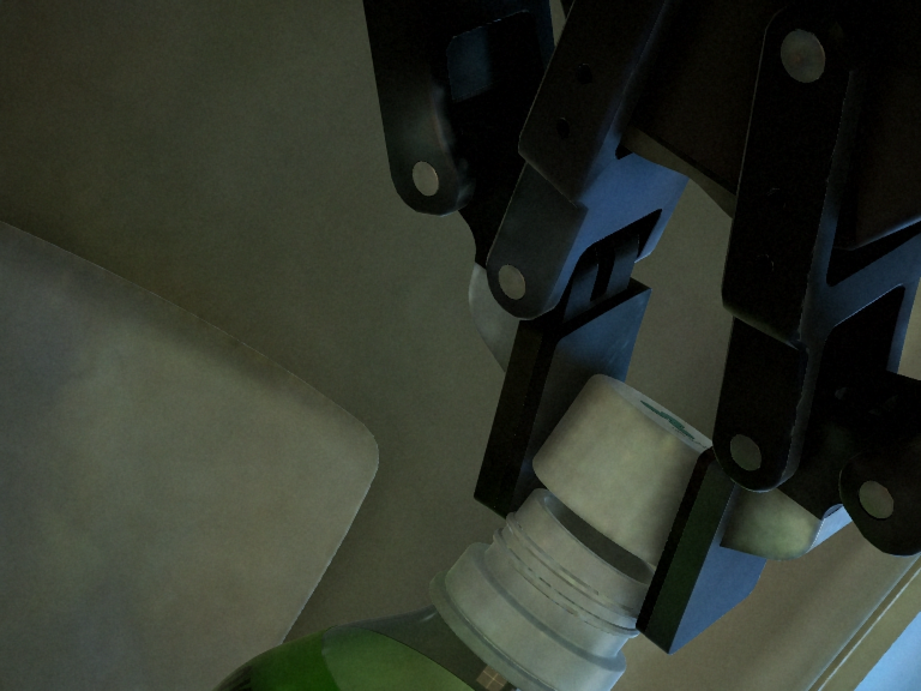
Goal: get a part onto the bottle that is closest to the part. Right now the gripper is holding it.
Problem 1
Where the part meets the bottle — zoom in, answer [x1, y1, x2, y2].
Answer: [480, 350, 760, 630]
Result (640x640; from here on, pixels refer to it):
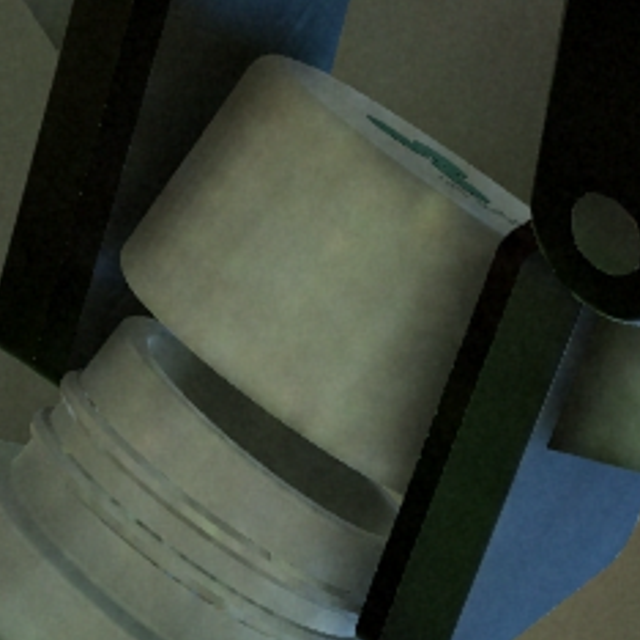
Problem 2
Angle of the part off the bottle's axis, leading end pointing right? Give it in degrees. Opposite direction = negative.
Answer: 3
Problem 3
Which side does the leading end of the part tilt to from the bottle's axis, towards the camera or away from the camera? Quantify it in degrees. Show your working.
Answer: If it were straight, the part would be seen about 80° from end-on
It's seen about 81° from end-on
Its upper end leans 81 - 80 = 1° away from the camera, so its leading end points towards the camera
Final answer: Towards, 1°
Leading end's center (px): (301, 393)
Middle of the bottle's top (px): (275, 433)
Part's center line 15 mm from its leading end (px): (432, 205)
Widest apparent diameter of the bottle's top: 380 px
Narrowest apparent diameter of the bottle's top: 73 px
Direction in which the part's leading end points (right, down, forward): [-0.56, 0.82, 0.13]
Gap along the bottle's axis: 3.6 mm
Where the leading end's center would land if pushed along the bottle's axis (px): (267, 436)
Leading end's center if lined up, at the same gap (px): (308, 391)
